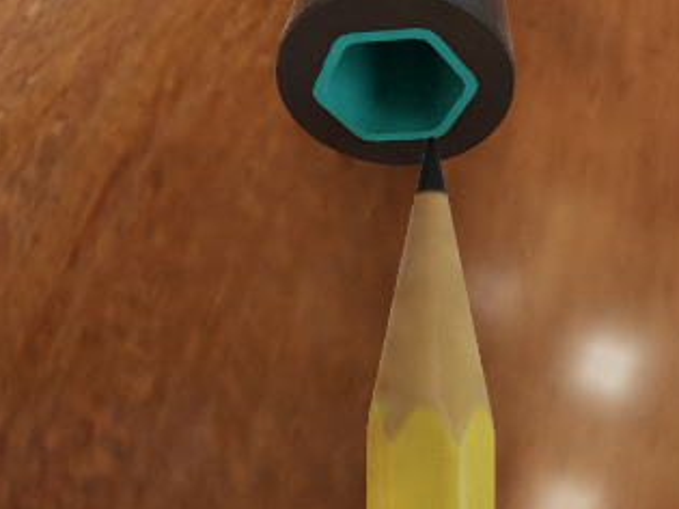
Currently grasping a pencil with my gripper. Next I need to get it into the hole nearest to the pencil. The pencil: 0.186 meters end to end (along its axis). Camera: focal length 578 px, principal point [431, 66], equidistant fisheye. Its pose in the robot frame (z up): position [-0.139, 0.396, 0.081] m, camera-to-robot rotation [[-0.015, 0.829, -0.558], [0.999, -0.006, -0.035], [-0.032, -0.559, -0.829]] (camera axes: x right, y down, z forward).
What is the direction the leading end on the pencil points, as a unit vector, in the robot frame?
[-1.00, -0.01, 0.09]
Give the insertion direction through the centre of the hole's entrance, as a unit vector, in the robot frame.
[-0.97, 0.00, -0.25]
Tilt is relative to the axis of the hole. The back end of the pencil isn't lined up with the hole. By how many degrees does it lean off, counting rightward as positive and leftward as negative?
+2°
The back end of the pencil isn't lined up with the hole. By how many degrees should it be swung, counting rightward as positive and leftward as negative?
-2°
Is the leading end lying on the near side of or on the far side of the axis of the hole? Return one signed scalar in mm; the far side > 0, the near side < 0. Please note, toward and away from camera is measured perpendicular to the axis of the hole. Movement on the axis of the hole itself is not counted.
1.4
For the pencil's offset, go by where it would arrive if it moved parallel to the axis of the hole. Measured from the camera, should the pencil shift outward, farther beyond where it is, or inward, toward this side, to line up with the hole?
Inward
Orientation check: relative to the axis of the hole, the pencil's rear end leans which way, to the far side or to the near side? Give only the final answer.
Far side
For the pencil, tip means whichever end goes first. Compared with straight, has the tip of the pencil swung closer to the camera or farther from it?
closer
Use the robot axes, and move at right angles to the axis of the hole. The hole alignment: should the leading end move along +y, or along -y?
-y
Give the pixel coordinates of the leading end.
[431, 135]
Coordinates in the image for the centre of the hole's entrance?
[393, 90]
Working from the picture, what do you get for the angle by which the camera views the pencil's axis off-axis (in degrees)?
68
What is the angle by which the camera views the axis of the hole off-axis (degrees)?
44
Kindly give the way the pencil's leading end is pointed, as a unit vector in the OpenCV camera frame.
[0.00, -0.88, 0.48]
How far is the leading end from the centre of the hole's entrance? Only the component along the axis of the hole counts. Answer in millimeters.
2.9 mm
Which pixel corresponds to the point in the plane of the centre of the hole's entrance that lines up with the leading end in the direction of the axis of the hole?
[432, 106]
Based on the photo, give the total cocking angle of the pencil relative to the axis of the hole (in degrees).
20
